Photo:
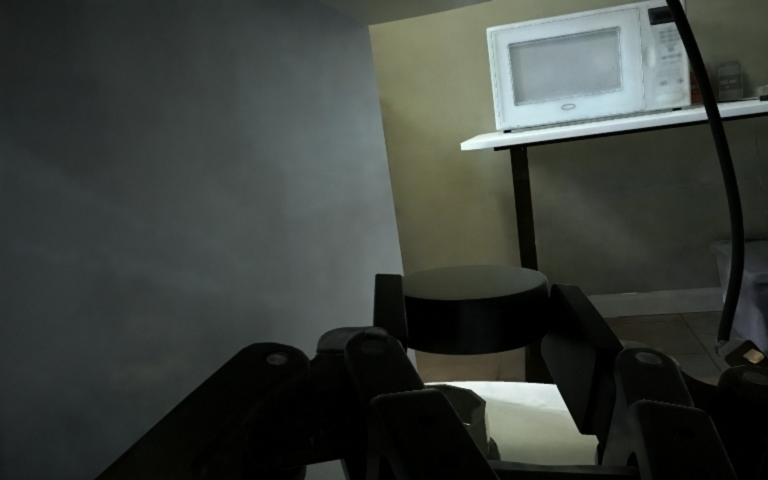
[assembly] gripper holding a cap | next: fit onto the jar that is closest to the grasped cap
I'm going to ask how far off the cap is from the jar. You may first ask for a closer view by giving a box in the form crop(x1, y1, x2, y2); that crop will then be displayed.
crop(320, 90, 710, 480)
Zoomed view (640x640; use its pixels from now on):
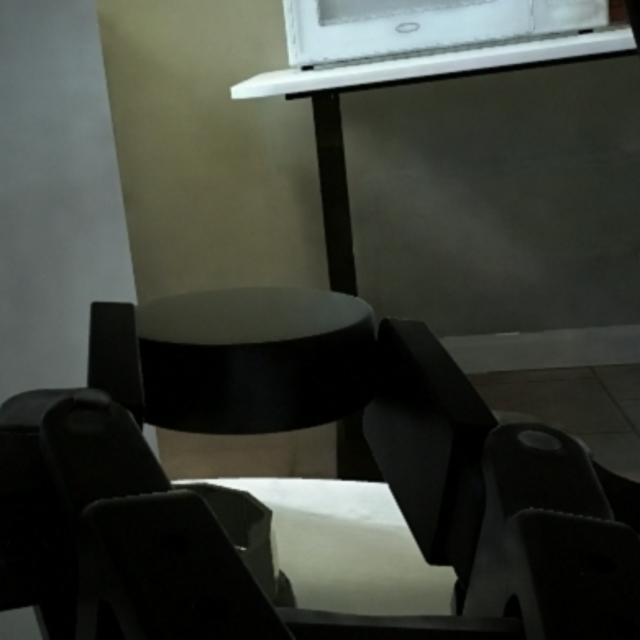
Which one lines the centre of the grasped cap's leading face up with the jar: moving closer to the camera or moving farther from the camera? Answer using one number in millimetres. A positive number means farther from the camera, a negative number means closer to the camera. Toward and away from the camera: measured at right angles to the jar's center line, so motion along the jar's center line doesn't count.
0.8
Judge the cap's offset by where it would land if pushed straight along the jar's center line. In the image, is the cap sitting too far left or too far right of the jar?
Right
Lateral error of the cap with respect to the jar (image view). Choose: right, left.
Right
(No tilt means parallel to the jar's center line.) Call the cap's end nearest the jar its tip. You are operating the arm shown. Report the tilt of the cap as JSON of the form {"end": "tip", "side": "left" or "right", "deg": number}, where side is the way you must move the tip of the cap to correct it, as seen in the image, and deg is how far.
{"end": "tip", "side": "right", "deg": 3}
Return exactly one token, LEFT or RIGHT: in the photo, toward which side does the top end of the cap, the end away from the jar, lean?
RIGHT
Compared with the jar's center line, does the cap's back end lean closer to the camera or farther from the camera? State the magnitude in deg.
Farther, 1 degree
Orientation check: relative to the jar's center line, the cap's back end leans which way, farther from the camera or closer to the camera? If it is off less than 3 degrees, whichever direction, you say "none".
none
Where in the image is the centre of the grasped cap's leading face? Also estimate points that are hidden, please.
(244, 393)
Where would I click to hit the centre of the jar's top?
(165, 527)
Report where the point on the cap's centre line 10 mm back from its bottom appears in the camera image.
(240, 337)
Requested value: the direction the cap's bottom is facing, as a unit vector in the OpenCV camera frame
[0.08, 0.98, 0.15]
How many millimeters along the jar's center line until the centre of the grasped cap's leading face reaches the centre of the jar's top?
23.3 mm
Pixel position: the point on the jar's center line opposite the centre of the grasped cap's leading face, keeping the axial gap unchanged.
(148, 403)
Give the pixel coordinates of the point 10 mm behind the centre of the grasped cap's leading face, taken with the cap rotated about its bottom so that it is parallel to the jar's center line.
(237, 337)
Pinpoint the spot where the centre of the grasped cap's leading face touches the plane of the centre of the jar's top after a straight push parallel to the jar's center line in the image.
(259, 519)
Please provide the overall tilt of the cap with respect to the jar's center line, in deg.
3 degrees
